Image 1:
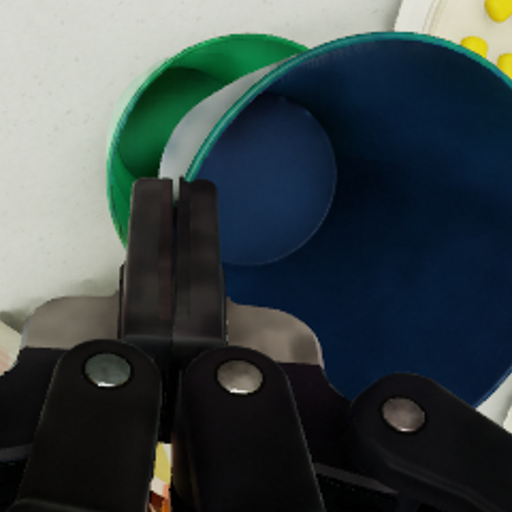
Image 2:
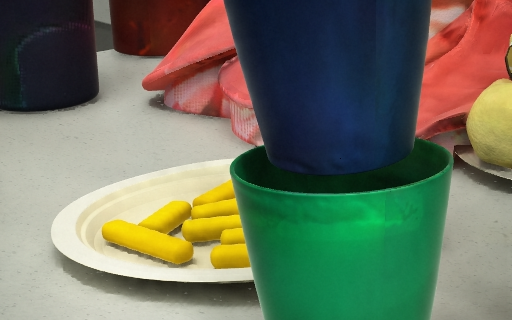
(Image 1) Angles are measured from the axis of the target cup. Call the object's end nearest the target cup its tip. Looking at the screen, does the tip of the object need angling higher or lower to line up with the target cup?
Higher
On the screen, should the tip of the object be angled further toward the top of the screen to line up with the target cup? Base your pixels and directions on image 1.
Yes
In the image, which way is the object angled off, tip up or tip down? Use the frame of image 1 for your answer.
Tip down
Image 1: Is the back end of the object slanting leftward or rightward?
It slants leftward.
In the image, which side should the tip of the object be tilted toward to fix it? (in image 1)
Left
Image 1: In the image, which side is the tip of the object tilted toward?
Right
